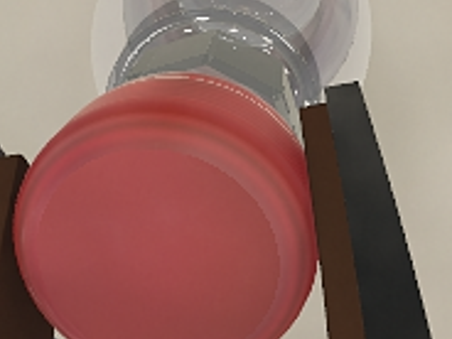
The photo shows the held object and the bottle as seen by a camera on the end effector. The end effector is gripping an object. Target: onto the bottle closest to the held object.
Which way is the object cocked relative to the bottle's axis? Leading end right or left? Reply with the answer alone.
right
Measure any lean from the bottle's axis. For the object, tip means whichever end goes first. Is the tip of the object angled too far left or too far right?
Too far right
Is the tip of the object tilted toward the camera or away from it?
away
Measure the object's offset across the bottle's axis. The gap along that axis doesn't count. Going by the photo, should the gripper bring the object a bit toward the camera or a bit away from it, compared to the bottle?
A bit toward the camera, 4 mm.
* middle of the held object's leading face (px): (183, 198)
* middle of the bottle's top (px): (198, 158)
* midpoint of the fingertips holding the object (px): (170, 169)
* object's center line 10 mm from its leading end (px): (168, 231)
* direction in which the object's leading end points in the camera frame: [0.19, -0.12, 0.97]
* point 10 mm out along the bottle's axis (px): (188, 193)
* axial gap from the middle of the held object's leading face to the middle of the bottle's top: 4 mm
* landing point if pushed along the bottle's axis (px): (186, 185)
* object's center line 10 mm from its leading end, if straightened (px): (170, 239)
